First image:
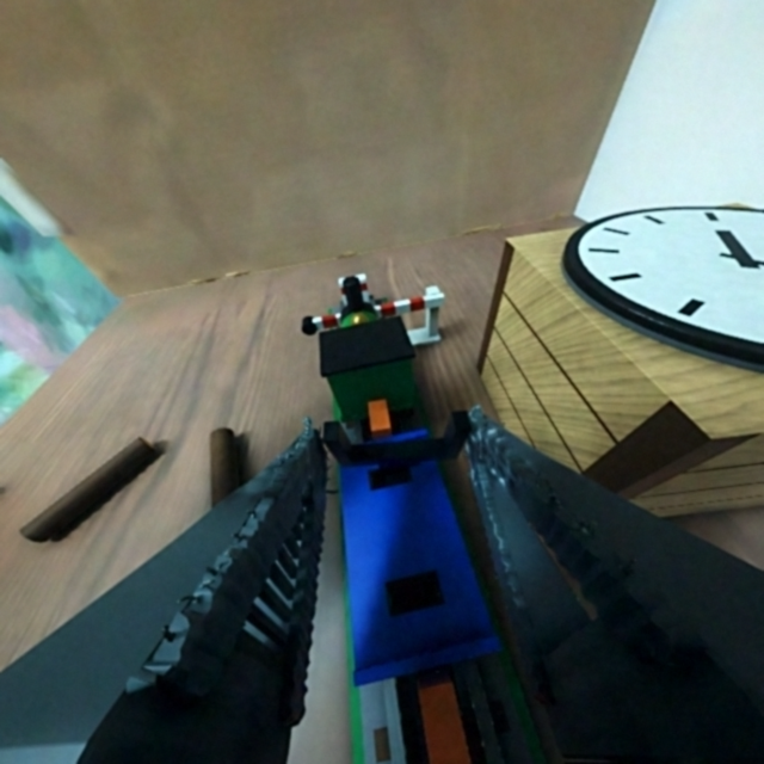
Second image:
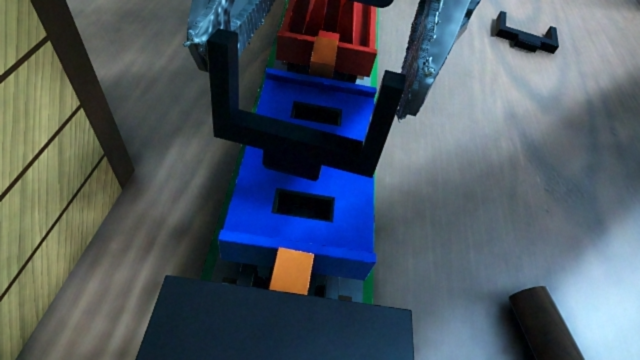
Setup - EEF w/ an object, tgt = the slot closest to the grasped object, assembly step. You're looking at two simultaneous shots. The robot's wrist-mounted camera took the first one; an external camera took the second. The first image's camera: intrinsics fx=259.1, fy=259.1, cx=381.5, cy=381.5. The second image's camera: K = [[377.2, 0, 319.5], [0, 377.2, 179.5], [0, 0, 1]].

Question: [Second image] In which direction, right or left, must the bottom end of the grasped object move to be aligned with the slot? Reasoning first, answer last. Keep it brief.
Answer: Leading end at (292, 169), slot at (304, 204)
Gap along the axis ≈ 19.7 mm
Pushed straight in, it lands at (288, 199)
Its miss has a component of 16.4 px left
Scale that way ≈ 2.55 px/mm
Offset = 16.4 / 2.55 = 6.4 mm
=> Right

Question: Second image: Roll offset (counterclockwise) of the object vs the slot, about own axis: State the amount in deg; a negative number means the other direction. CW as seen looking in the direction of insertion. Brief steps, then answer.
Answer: Across its leading end, its midline runs from (266, 162) to (319, 176)
Matched to the slot, that would run from (265, 164) to (319, 173)
So it's rolled about 8° clockwise
=> -8

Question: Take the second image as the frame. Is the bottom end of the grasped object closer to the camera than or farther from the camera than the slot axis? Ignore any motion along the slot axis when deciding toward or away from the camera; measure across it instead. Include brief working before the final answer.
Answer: The second image: leading end at (292, 169), slot at (304, 204)
The first image: leading end at (398, 460), slot at (389, 475)
Let g be the gap along the axis, d the offset away from the second image's camera, and s the offset to the right in the second image
s ≈ -6.4 mm
In the second image it looks 11.4 mm out along the axis: 0.54 g + 0.84 d + 0.03 s = 11.4
In the first image it looks 5.8 mm out along the axis: 0.36 g - 0.93 d + 0.05 s = 5.8
Solving: g = 19.8 mm, d = 1.1 mm
=> Farther

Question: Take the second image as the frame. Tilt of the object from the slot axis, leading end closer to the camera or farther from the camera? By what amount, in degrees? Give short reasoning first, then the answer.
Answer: Leading end at (292, 169)
30 mm back along its center line: (302, 97)
If it were straight, that would be at (301, 105)
The difference has a component of 8.5 px farther from the camera
At about 2.34 px/mm, that's 8.5 / 2.34 = 3.6 mm
Its rear end leans asin(3.6 / 30) = 7° that way, so its leading end points closer to the camera
=> Closer, 7°
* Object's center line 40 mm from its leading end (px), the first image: (395, 428)
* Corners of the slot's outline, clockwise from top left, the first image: (369, 471), (406, 463), (410, 480), (372, 488)
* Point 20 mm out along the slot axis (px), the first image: (386, 461)
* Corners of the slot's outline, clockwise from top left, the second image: (278, 190), (332, 198), (330, 219), (274, 211)
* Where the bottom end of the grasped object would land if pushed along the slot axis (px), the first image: (401, 475)
